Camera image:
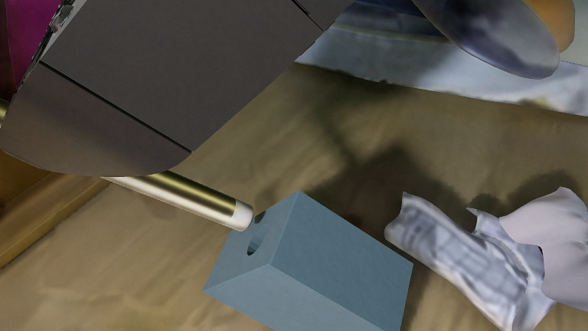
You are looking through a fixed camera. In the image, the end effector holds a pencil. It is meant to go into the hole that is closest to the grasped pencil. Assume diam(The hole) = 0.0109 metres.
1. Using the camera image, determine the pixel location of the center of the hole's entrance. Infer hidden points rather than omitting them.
[257, 239]
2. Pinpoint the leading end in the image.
[247, 218]
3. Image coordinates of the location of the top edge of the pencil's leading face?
[253, 206]
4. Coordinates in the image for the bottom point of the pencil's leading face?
[241, 231]
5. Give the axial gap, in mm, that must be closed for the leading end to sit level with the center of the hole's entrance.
4.9 mm
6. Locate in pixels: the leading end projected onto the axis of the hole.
[243, 231]
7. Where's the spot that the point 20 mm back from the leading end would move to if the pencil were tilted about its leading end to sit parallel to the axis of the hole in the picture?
[190, 185]
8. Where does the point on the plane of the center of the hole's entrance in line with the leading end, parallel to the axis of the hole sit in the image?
[260, 226]
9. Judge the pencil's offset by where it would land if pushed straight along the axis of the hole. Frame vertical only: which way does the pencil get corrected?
Toward the bottom
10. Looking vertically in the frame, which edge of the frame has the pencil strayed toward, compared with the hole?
The top edge
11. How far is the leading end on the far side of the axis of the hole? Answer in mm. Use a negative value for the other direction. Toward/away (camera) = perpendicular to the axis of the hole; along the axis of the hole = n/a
+4.0
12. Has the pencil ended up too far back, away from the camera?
Yes
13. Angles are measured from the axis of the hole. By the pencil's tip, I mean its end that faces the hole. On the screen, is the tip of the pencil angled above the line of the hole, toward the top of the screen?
Yes
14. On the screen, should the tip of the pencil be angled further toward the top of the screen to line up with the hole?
No
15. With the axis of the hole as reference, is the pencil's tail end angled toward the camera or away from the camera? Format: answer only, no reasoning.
toward
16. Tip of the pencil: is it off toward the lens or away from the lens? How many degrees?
Away from the lens, 12.1°
